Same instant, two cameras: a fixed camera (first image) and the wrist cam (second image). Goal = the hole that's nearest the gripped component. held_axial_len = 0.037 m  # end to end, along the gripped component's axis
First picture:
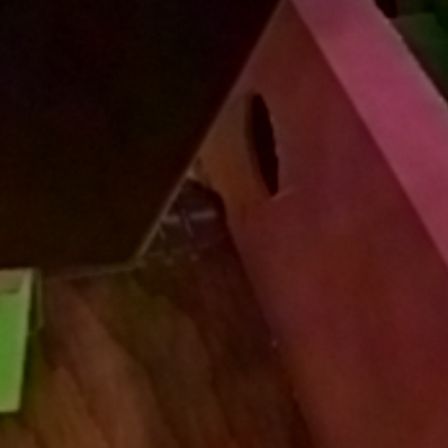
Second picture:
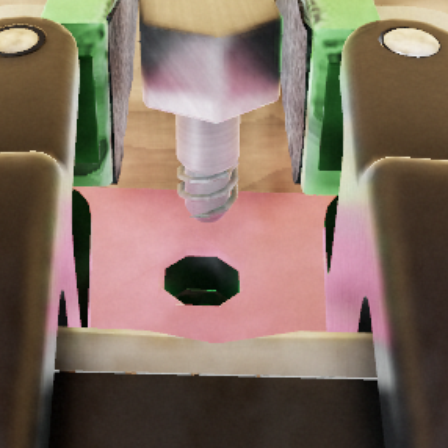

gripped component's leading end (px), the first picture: (221, 213)
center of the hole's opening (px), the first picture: (260, 144)
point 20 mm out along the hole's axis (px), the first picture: (85, 173)
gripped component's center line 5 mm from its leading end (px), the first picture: (180, 219)
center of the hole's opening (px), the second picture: (201, 275)
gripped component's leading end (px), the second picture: (207, 213)
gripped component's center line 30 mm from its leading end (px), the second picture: (208, 45)
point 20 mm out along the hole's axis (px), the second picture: (205, 159)
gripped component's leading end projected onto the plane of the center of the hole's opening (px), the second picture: (206, 236)
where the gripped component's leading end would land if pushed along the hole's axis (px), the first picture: (256, 207)

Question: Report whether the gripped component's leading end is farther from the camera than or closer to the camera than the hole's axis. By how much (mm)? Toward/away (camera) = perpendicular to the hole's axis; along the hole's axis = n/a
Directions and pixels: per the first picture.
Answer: farther, 7.0 mm

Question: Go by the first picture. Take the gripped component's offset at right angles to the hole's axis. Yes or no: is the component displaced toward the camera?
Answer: No

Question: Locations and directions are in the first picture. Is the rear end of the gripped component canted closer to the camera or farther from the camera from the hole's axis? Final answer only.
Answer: closer

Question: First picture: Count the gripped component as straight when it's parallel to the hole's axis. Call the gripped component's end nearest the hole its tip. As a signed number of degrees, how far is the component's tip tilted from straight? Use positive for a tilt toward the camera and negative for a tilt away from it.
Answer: -3.2°

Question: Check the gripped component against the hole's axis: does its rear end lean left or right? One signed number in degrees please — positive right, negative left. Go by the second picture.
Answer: -1.2

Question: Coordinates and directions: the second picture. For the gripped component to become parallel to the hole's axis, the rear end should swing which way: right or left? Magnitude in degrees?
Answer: right, 1.2°

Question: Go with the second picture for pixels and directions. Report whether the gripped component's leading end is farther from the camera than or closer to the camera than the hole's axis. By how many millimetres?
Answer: farther, 9.9 mm

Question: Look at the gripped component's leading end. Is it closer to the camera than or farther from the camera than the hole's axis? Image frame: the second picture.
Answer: farther
